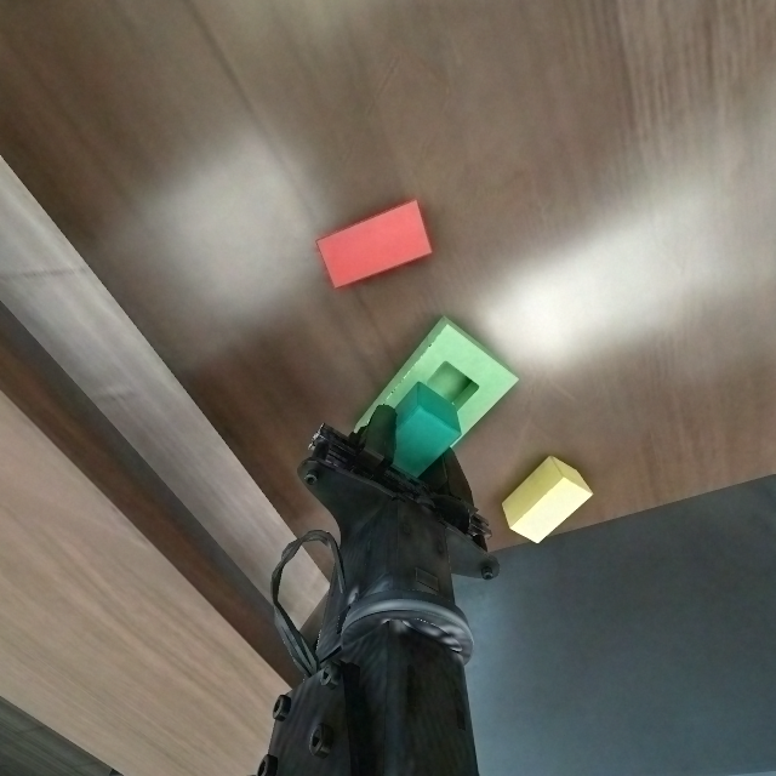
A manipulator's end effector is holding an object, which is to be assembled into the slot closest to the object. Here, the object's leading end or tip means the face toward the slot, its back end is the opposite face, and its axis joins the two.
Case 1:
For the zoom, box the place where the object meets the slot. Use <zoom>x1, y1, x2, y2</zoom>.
<zoom>300, 280, 550, 530</zoom>
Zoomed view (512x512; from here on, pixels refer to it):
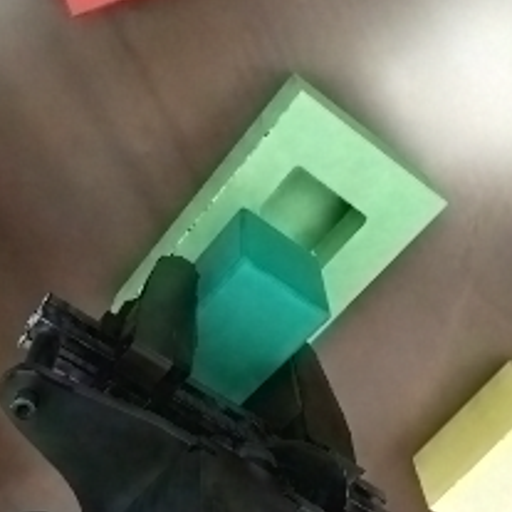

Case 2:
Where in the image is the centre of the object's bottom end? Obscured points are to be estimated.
[219, 301]

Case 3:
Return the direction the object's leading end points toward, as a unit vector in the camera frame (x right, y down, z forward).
[0.07, -0.46, 0.88]

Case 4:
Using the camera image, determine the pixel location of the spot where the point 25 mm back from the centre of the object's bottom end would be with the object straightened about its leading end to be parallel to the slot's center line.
[217, 347]

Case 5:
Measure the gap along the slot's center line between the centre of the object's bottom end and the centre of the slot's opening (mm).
23 mm

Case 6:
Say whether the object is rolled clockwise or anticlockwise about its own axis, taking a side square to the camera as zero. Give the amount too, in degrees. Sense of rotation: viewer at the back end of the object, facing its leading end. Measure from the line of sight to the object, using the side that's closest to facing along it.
Clockwise, 35°

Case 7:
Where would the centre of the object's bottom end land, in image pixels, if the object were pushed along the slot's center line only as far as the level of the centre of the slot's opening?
[220, 266]

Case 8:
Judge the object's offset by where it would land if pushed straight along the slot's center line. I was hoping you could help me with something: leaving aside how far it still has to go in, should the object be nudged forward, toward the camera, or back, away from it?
forward

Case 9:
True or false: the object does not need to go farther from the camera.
True

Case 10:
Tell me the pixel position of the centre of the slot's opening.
[272, 260]

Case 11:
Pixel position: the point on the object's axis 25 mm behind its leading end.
[217, 353]
